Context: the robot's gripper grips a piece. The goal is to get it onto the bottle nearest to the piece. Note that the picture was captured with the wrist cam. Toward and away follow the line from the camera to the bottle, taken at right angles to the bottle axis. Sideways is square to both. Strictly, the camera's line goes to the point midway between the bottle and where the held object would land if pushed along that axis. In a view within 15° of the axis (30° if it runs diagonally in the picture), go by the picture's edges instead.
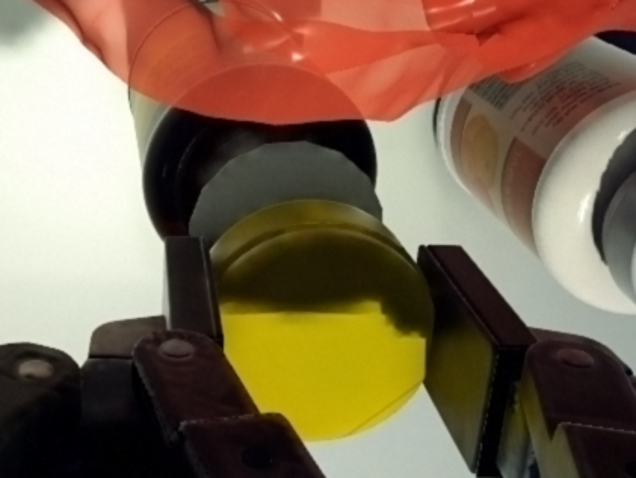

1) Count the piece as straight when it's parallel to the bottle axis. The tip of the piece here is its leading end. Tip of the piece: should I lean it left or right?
Left.
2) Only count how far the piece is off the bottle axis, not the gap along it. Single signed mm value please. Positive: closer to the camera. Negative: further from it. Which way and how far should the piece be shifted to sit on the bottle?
9.5
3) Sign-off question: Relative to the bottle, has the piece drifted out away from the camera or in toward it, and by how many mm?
Out away from the camera, 9.5 mm
